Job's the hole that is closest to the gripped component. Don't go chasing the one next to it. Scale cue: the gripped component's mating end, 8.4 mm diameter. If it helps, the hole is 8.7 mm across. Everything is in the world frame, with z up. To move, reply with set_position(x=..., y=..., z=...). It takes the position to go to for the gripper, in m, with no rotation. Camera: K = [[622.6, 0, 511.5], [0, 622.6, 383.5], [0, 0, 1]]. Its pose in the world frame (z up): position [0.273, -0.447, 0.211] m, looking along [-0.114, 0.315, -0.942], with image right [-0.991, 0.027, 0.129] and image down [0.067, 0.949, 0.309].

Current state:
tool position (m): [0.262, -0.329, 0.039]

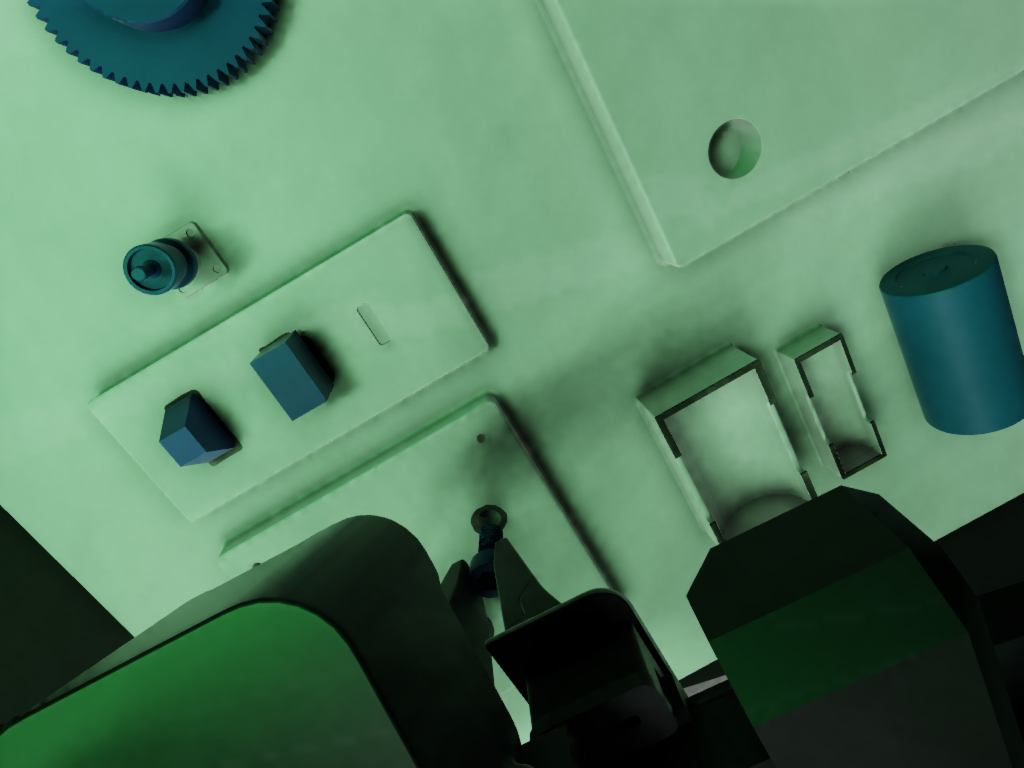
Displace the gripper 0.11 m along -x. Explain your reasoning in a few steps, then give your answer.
Now at [0.262, -0.329, 0.039]
Move by [-0.110, 0.000, 0.000]
x: 0.262 - 0.110 = 0.152
y: -0.329 + 0.000 = -0.329
z: 0.039 + 0.000 = 0.039
Answer: set_position(x=0.152, y=-0.329, z=0.039)
